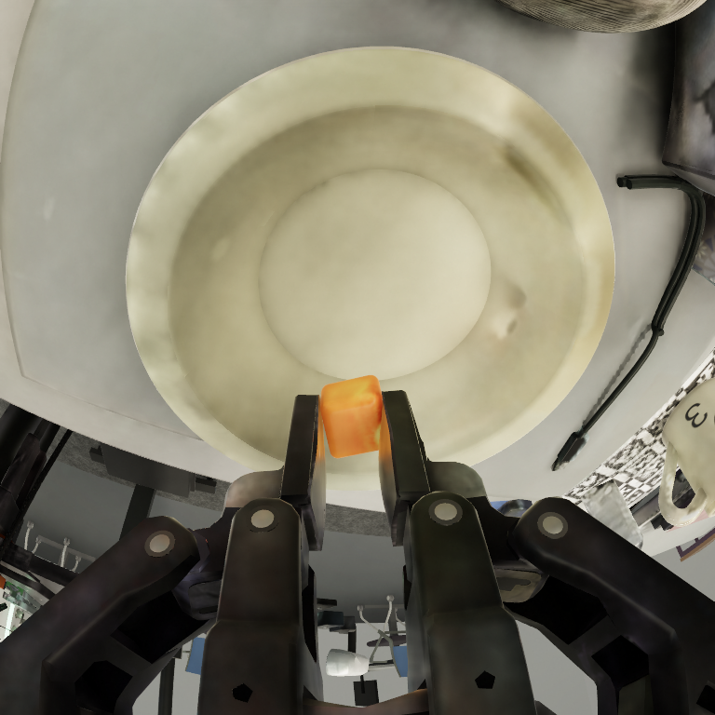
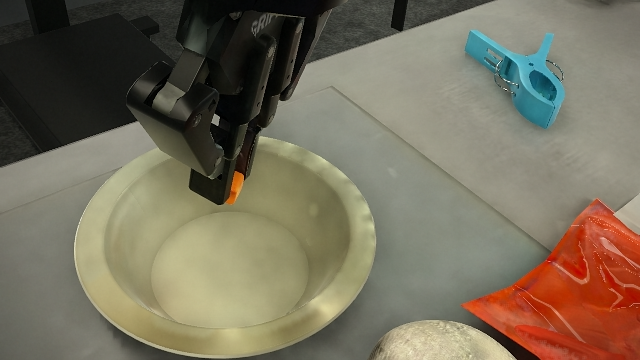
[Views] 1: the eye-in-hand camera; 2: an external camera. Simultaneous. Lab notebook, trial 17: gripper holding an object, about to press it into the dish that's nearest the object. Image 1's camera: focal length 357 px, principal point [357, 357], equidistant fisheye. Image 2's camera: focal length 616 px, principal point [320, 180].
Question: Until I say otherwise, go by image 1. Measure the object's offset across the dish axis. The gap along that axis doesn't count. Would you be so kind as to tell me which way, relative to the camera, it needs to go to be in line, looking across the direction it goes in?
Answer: Toward the camera

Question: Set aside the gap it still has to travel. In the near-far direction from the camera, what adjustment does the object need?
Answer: Move it nearer the camera.

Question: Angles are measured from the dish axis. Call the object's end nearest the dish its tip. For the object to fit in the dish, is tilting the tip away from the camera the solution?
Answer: No

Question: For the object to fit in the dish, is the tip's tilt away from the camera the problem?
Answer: Yes

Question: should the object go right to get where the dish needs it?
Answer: yes

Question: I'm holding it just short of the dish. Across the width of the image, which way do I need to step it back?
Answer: To the right.
